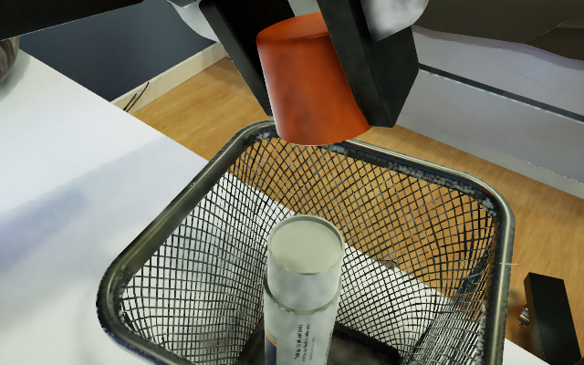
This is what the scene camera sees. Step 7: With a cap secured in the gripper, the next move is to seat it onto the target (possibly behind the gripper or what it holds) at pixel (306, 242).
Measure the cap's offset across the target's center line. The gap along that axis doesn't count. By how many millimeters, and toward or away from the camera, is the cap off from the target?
10.3 mm away from the camera.

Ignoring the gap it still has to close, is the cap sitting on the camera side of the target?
No

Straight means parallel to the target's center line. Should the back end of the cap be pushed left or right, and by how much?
Right, 15°

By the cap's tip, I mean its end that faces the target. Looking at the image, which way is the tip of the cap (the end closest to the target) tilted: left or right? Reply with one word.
right

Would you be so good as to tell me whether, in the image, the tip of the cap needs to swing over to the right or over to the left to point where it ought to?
It needs to swing 15° over to the left.

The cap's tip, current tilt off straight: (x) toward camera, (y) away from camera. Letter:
x

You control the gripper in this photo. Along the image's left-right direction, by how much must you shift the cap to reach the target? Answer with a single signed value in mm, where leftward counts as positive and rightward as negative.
+2.6 mm
